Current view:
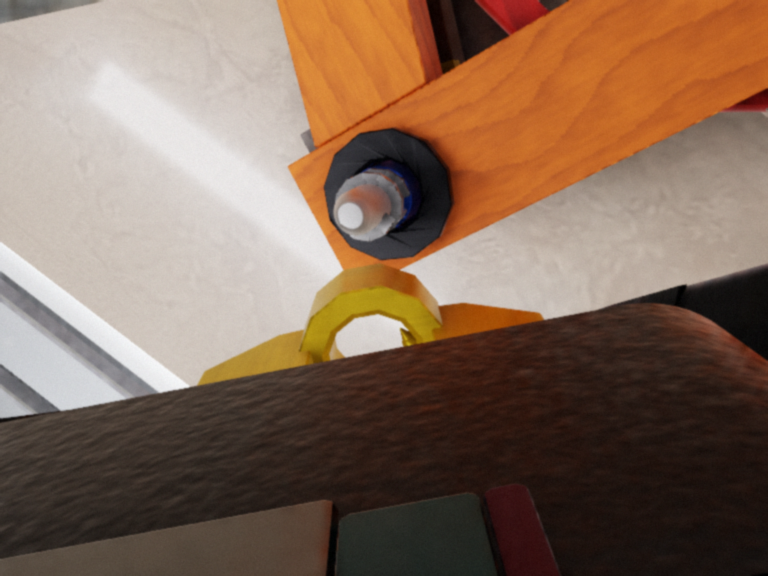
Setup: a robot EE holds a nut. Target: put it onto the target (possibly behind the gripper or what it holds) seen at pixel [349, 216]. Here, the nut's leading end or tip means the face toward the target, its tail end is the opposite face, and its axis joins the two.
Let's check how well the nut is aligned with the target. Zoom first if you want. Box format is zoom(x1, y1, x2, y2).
zoom(220, 160, 570, 510)
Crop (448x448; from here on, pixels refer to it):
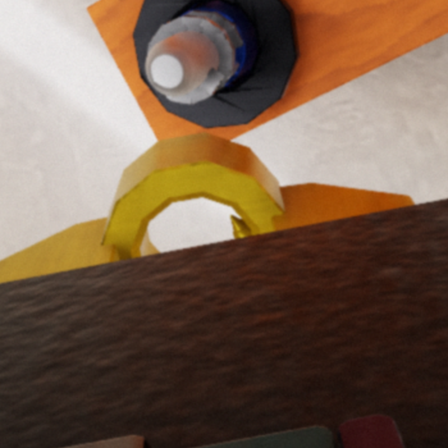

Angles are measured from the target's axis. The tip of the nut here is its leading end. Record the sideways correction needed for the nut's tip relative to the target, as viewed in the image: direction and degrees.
Right, 16°

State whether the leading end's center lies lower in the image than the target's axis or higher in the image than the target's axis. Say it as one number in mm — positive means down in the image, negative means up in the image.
17.1

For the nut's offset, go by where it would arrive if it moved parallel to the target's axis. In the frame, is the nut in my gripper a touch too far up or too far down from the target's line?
down

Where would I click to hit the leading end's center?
[197, 216]

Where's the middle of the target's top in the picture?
[166, 71]

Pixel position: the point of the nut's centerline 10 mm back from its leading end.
[197, 243]

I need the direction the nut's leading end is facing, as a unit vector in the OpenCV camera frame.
[-0.01, -0.27, 0.96]

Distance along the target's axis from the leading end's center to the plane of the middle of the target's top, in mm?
8.7 mm

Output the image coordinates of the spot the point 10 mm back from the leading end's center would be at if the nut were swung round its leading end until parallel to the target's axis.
[174, 241]

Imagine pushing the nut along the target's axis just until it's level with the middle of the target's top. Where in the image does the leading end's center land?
[215, 197]

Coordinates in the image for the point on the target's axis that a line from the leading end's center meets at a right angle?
[145, 83]

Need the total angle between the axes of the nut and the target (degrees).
16
